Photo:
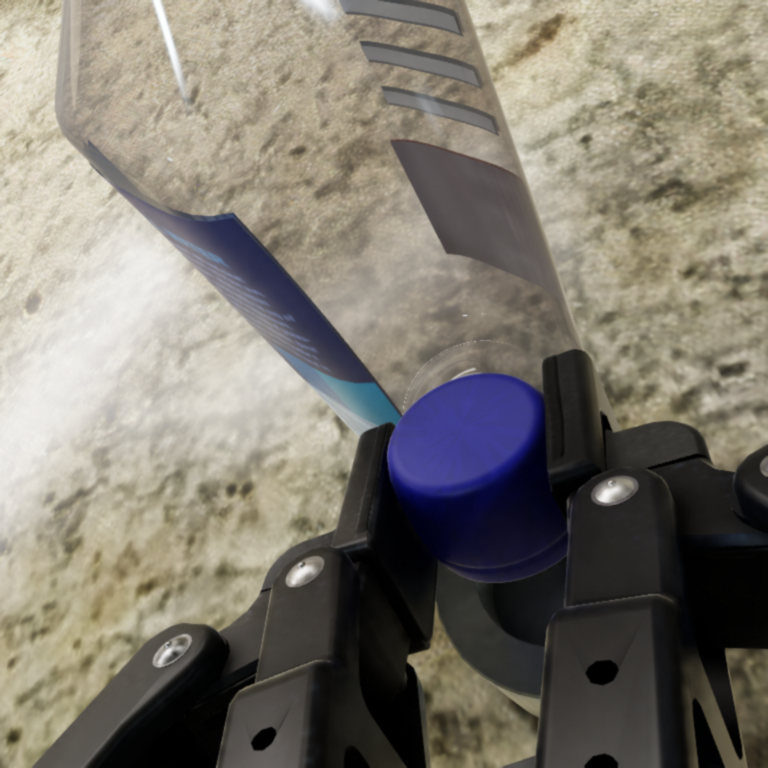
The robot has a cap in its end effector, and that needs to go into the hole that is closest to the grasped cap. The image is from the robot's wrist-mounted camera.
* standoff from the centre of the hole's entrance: 3.25 cm
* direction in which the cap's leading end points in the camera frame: [0.41, 0.71, 0.58]
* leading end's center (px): (511, 512)
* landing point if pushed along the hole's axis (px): (553, 574)
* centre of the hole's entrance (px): (549, 566)
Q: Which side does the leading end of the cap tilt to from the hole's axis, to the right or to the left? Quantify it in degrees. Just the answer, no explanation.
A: right, 1.9 deg
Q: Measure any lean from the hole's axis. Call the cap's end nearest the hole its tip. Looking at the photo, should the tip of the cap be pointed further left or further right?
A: It should be pointed further left.
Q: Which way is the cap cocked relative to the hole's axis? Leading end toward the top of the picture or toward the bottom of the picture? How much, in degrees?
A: down, 15.6 deg
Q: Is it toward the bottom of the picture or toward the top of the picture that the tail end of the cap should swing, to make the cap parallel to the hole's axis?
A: down
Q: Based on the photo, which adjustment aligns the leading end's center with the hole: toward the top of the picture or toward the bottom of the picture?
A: up
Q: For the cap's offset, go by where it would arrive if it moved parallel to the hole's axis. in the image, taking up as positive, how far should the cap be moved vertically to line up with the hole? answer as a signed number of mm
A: +1.6 mm
